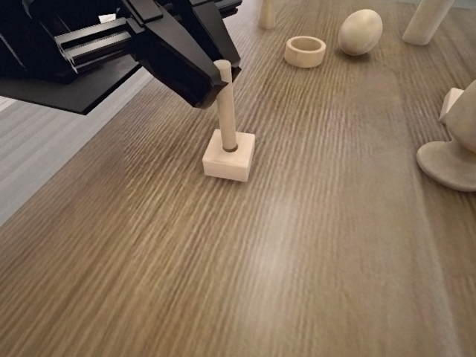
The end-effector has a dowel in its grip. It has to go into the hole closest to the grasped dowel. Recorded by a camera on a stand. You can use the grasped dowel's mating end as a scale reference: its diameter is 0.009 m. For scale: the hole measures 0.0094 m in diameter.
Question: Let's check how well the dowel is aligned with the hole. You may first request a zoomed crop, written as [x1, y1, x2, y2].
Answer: [180, 80, 280, 180]
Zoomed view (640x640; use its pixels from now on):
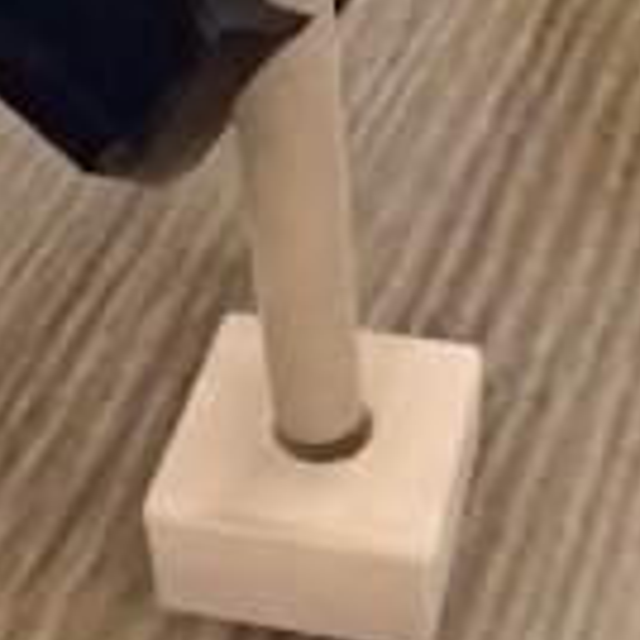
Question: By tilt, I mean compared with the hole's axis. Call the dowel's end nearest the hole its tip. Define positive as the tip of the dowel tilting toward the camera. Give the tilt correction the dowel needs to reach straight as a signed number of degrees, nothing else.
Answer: -3.4
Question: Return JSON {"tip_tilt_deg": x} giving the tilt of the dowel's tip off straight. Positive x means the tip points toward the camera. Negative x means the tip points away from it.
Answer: {"tip_tilt_deg": 3.4}
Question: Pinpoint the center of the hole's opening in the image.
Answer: (323, 423)
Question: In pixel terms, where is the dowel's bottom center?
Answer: (318, 413)
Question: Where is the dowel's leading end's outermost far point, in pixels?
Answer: (317, 383)
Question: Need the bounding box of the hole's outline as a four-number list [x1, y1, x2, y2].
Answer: [273, 389, 373, 460]
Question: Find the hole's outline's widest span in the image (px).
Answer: 100 px
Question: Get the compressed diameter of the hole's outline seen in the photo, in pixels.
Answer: 71 px
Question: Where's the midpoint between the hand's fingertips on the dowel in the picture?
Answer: (259, 68)
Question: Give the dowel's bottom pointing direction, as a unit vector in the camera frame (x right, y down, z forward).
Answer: [0.04, 0.65, 0.76]
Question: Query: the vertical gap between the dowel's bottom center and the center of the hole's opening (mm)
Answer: 2.1 mm
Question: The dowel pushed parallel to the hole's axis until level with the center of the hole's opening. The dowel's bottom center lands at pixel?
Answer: (319, 428)
